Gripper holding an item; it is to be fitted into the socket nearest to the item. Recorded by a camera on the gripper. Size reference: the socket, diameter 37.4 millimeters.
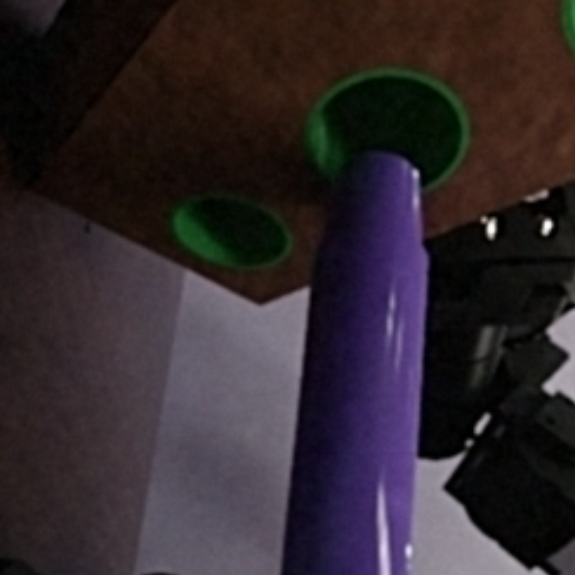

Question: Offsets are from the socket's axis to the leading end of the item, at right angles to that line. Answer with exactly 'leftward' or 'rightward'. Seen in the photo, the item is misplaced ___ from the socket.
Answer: leftward
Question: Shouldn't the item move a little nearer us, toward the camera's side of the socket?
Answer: Yes
